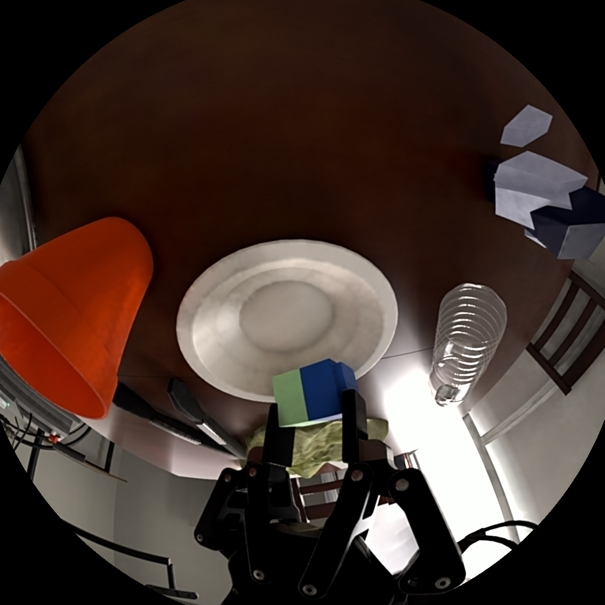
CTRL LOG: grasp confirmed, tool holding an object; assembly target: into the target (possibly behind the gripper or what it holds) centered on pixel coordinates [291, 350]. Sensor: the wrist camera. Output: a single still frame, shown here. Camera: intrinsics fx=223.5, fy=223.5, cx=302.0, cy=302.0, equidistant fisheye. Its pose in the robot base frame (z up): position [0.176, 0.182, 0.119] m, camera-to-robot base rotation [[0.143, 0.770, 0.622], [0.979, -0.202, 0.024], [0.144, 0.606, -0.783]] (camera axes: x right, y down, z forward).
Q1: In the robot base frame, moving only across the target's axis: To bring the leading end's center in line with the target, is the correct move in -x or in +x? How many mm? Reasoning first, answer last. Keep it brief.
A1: Move right ≈ -9.6 mm, along [0.04, 1.00, 0.00]
Move away from the camera ≈ -15.2 mm, along [1.00, -0.04, 0.00]
x: -9.6 × 0.04 + -15.2 × 1.0 = -15.6 mm
=> -x, 15.6 mm
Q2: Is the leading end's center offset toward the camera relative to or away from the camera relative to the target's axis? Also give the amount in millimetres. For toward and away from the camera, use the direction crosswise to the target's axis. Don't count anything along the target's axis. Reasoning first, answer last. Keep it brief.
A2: Leading end at (311,373), target at (291,350)
Gap along the axis ≈ 8.9 mm
Pushed straight in, it lands at (308,362)
Its miss has a component of 14.7 px away from the camera
Scale that way ≈ 0.97 px/mm
Offset = 14.7 / 0.97 = 15.2 mm
=> Away, 15.2 mm
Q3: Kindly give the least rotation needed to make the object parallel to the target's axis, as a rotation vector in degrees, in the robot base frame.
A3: [-1, -17, 0]
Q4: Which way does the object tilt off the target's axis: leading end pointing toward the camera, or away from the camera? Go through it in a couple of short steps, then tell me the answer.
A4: If it were straight, the object would be seen about 57° from end-on
It's seen about 74° from end-on
Its rear end leans 74 - 57 = 17° away from the camera, so its leading end points toward the camera
=> Toward
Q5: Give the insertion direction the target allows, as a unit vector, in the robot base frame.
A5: [0.00, 0.00, -1.00]
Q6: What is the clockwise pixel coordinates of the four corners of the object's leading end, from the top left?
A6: (271,376), (329,357), (346,368), (297,384)
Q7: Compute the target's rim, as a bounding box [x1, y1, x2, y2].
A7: [188, 255, 387, 398]
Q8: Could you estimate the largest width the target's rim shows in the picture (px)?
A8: 200 px
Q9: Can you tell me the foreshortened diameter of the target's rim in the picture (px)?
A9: 140 px
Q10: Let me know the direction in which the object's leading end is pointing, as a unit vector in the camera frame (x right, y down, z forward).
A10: [-0.16, -0.81, 0.57]
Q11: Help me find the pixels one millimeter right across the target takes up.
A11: 1.6
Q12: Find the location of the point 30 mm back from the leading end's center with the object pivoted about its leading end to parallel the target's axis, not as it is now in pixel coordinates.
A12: (320,415)
